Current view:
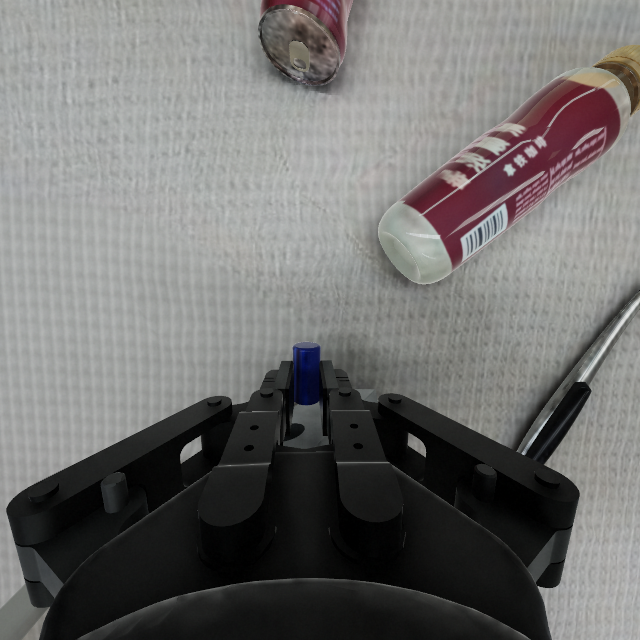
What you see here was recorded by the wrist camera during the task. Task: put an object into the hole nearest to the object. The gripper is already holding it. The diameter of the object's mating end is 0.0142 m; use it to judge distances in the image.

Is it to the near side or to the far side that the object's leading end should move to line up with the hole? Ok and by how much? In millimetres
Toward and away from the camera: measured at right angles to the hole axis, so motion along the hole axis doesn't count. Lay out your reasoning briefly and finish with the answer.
Leading end at (306, 399), hole at (286, 432)
Gap along the axis ≈ 13.2 mm
Pushed straight in, it lands at (311, 422)
Its miss has a component of 3.0 px to the far side
Scale that way ≈ 0.81 px/mm
Offset = 3.0 / 0.81 = 3.7 mm
Answer: 3.7 mm to the near side
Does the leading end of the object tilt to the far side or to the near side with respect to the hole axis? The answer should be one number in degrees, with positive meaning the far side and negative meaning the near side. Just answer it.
8
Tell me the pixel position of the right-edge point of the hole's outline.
(304, 427)
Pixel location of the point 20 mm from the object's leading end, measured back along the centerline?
(306, 363)
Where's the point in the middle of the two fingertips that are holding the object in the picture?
(306, 383)
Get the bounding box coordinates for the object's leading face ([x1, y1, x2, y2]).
[293, 393, 319, 405]
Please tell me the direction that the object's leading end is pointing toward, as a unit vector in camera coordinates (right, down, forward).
[-0.01, 0.98, 0.19]
